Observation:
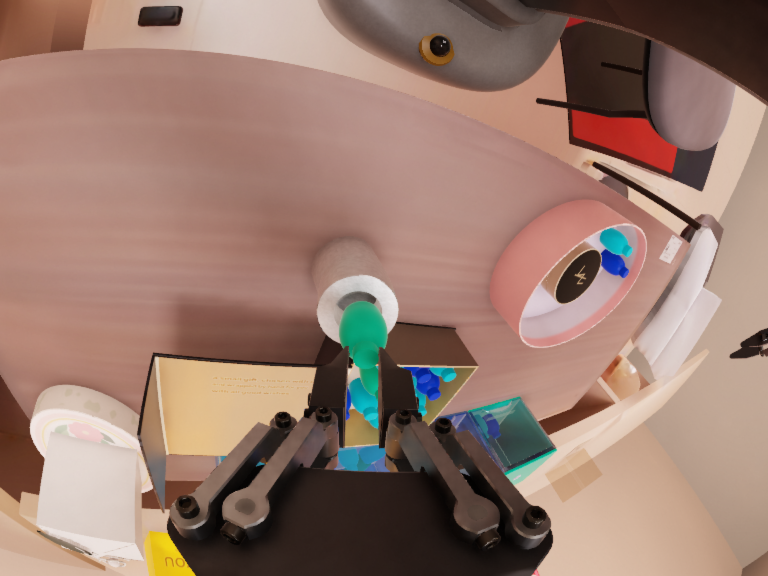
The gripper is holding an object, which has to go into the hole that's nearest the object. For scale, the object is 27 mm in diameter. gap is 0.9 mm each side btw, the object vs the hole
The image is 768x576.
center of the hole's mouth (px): x=357, y=313
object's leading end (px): x=361, y=317
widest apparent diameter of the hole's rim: 49 px
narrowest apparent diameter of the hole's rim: 42 px
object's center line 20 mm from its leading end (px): x=363, y=336
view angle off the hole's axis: 30.2°
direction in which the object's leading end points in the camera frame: [-0.11, -0.44, 0.89]
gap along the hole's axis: 0.2 mm
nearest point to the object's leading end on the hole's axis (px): x=358, y=313
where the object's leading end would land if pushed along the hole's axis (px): x=361, y=316
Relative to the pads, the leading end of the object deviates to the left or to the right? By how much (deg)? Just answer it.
5.2° left
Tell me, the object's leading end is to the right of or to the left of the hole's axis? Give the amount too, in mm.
1.7 mm right
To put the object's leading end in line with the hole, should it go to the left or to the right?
left
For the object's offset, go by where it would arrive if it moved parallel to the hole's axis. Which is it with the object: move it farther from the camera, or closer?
Move it closer to the camera, 2.9 mm.
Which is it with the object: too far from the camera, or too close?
Too far from the camera, 2.9 mm.
